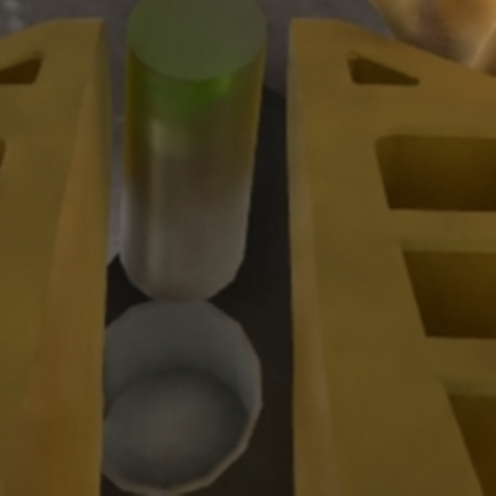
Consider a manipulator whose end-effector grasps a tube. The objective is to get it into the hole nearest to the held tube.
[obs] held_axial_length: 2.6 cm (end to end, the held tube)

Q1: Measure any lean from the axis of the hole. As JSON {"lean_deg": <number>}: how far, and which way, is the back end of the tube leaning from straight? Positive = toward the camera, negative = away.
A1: {"lean_deg": -6}

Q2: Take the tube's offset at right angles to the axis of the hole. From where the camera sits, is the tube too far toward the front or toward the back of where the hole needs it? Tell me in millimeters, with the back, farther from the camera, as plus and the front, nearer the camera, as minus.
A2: +7.2 mm

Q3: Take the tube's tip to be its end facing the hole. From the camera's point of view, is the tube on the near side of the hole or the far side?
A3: The far side.

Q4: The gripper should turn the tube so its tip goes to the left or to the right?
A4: So the tip goes to the right.

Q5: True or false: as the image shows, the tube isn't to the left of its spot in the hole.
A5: True
